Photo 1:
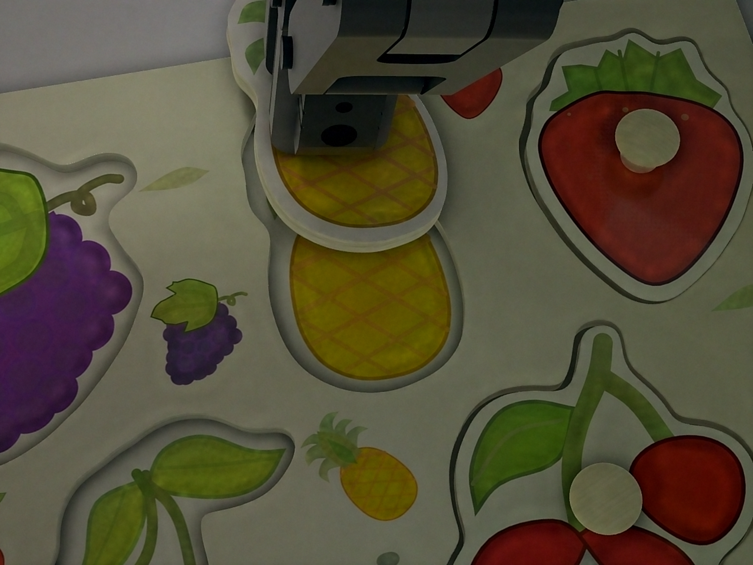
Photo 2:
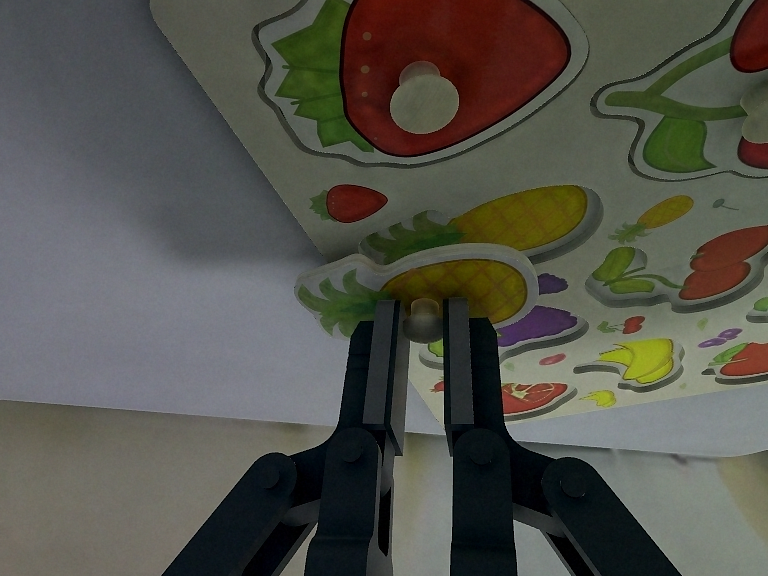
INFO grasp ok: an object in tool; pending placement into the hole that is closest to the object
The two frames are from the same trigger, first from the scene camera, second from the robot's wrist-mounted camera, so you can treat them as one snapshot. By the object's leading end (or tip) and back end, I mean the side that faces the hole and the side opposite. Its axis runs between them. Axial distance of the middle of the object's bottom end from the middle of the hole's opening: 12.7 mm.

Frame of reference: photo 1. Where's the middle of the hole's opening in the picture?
(352, 230)
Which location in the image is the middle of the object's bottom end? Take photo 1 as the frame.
(339, 110)
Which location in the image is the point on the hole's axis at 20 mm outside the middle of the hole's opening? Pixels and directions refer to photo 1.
(353, 183)
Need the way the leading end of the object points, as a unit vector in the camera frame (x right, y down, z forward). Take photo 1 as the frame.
[-0.16, 0.52, 0.84]
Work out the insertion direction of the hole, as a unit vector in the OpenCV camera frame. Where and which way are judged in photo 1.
[-0.03, 0.40, 0.92]
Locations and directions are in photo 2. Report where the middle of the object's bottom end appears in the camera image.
(416, 291)
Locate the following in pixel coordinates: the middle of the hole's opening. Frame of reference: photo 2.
(480, 242)
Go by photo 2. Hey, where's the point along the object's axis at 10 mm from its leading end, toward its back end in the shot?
(414, 319)
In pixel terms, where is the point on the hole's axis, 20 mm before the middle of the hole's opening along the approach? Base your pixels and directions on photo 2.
(492, 301)
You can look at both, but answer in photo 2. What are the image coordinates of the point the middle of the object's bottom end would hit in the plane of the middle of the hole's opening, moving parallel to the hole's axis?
(411, 254)
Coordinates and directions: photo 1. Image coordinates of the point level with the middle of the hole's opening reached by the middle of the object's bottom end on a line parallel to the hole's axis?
(339, 142)
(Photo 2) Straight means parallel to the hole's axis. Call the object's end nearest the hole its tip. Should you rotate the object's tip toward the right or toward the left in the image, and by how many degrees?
Toward the left, 7°
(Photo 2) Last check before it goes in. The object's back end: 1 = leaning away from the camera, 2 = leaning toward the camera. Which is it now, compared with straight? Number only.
2
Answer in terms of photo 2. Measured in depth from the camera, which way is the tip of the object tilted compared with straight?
Away from the camera
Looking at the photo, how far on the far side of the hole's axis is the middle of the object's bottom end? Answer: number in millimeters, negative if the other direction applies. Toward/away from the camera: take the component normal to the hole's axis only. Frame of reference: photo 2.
+0.2
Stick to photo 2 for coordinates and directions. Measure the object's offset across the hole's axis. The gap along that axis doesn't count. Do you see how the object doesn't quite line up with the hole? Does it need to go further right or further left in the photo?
It needs to go further right.
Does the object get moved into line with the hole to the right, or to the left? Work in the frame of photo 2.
right
